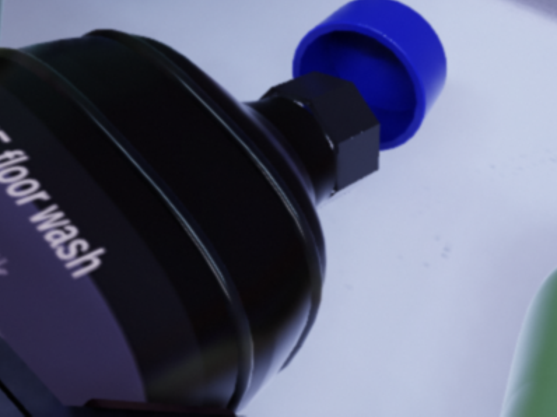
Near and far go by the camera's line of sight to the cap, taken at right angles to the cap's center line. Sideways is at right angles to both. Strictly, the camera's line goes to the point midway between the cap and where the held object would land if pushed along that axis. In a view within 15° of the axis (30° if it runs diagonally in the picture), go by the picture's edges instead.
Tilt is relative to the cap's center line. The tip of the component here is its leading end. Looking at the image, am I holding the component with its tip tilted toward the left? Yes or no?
No
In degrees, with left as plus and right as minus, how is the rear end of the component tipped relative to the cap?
+16.8°
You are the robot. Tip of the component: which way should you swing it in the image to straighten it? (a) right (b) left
b
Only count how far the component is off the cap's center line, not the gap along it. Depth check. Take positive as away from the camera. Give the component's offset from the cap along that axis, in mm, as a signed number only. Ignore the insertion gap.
+5
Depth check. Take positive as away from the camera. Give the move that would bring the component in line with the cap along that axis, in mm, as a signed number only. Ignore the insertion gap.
-5
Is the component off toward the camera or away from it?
away
